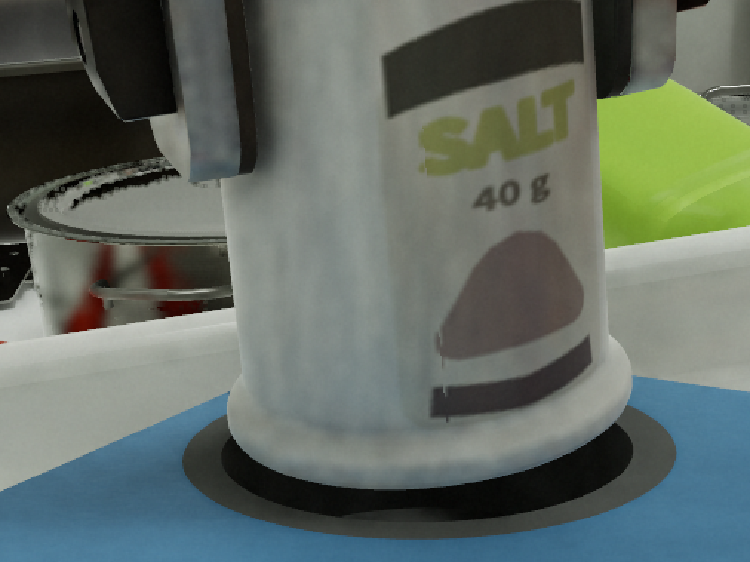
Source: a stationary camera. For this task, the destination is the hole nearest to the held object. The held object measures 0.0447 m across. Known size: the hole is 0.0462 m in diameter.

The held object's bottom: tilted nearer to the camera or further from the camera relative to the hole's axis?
further
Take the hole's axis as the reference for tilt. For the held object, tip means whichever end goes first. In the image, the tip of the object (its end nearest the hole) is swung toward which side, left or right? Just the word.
right
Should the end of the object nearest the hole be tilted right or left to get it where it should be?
left
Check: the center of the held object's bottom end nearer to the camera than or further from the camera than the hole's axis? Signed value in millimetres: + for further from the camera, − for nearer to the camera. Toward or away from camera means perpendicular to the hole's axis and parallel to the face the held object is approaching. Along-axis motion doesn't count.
-0.6
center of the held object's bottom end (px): (425, 404)
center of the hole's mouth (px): (422, 446)
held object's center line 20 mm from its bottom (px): (411, 234)
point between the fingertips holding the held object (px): (404, 118)
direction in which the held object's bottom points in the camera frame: [0.17, 0.87, 0.47]
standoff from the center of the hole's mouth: 5.3 mm
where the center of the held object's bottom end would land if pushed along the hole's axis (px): (425, 448)
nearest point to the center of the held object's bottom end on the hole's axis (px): (421, 402)
